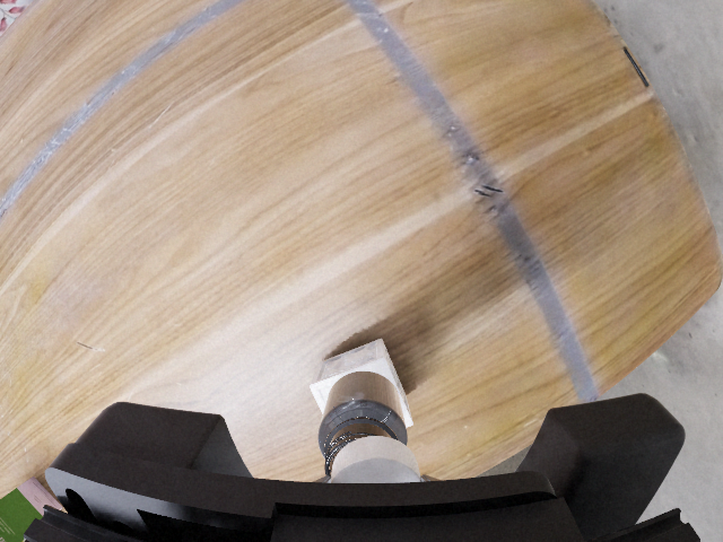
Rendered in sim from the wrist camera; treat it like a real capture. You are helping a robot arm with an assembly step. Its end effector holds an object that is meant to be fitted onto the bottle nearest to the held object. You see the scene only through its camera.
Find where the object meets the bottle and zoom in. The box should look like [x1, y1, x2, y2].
[250, 352, 440, 542]
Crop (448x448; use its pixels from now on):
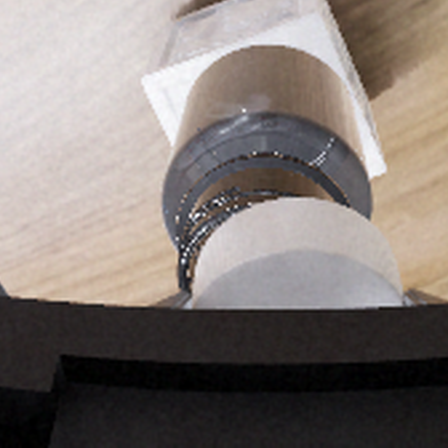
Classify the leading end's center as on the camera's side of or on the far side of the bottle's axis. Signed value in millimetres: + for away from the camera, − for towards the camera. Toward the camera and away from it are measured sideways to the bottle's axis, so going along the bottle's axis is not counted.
-2.1
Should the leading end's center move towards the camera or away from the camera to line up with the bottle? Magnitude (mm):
Away, 2.1 mm
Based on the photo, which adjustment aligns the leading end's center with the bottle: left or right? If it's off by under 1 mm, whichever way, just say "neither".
Left
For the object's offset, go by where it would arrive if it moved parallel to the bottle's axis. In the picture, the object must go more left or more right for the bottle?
More left
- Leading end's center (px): (296,283)
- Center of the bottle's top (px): (264,280)
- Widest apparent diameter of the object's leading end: 203 px
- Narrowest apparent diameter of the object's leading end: 162 px
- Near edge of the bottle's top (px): (263,205)
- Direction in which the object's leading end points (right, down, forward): [0.01, -0.04, 1.00]
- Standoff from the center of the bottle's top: 4.2 mm
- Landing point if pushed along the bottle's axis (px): (296,271)
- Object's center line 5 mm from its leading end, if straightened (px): (297,298)
